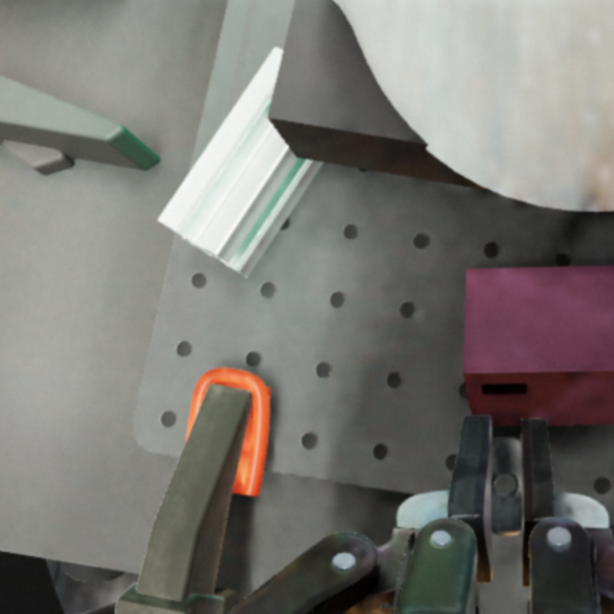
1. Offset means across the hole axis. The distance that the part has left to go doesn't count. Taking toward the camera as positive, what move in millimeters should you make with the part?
-6.5 mm
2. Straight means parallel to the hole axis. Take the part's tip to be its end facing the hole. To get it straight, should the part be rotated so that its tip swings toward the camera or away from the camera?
Away from the camera
